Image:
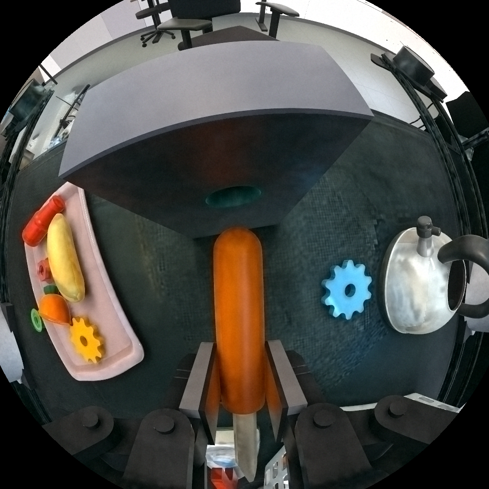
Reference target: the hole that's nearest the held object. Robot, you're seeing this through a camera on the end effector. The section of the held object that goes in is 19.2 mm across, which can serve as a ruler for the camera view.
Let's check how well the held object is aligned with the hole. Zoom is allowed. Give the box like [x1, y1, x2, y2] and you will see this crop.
[110, 150, 370, 410]
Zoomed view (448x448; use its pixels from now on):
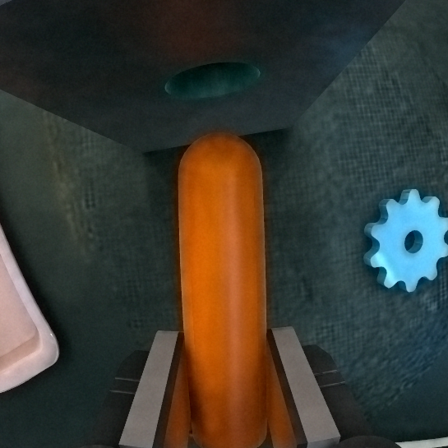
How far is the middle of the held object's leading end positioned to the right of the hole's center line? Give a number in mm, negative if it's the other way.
-0.5
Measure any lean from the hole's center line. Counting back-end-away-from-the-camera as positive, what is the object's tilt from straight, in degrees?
-4 degrees
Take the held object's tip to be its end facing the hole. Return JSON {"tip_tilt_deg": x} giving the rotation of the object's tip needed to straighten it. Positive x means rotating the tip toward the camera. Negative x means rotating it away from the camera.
{"tip_tilt_deg": 4}
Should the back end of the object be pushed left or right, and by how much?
Right, 8°
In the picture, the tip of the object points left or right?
right
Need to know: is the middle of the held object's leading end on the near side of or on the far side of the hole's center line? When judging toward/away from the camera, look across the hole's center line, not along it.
far side
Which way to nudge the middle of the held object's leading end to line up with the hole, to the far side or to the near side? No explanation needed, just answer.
near side
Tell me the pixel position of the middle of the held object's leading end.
(219, 133)
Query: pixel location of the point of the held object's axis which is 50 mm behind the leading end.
(225, 347)
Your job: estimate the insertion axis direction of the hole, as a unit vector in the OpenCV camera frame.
[-0.17, -0.98, 0.08]
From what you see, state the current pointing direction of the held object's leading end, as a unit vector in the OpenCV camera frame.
[-0.03, -0.99, 0.15]
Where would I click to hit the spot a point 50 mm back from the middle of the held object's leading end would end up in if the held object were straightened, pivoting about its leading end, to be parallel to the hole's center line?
(254, 339)
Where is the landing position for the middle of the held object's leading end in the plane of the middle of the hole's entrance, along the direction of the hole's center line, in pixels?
(211, 84)
